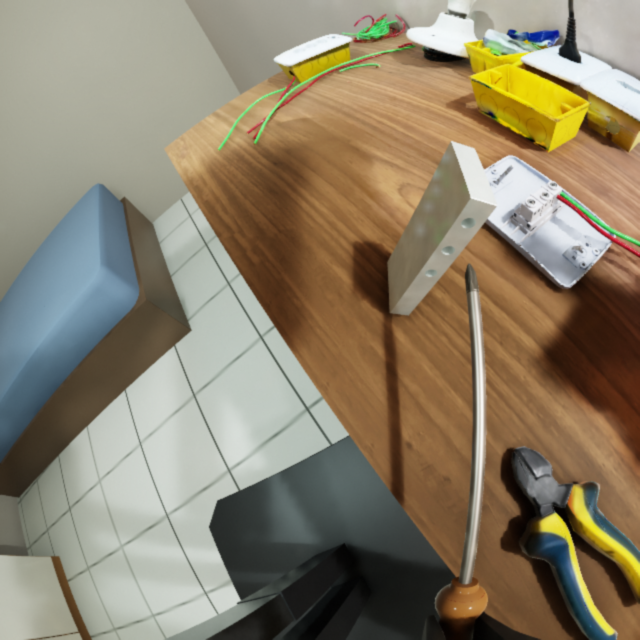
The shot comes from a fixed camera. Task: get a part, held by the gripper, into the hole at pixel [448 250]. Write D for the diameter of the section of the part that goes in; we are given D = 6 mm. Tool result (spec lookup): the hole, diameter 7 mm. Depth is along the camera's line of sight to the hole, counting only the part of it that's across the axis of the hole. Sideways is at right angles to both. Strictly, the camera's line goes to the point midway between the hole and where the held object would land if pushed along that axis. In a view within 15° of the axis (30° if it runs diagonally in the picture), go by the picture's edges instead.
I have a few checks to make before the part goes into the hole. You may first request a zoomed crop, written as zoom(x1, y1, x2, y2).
zoom(430, 210, 540, 320)
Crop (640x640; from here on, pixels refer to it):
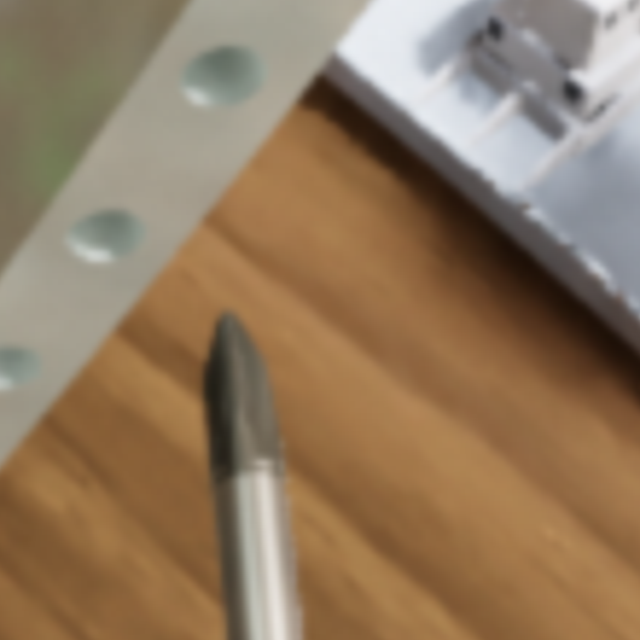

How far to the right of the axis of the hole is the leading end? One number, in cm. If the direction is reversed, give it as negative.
0.9

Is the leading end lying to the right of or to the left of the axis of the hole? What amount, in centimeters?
0.9 cm right

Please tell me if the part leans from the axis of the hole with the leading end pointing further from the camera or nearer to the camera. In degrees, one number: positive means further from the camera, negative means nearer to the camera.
-8

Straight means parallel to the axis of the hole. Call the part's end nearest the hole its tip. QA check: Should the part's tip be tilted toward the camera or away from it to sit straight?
The tip should be tilted 8° away from the camera.

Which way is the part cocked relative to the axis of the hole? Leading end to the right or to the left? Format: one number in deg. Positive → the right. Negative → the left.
3

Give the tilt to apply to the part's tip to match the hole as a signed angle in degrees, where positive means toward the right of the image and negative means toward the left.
-3°

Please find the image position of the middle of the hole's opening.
(106,235)

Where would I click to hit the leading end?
(227,313)

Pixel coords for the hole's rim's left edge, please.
(66,243)

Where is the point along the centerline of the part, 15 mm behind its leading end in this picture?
(248,487)

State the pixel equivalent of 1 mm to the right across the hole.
11.6

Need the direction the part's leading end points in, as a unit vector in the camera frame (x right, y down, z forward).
[0.05, -0.96, 0.29]

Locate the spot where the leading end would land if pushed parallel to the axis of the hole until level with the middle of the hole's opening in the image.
(205,212)

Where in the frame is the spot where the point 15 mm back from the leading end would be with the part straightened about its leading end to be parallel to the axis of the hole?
(258,474)

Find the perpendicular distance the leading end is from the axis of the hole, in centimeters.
0.9
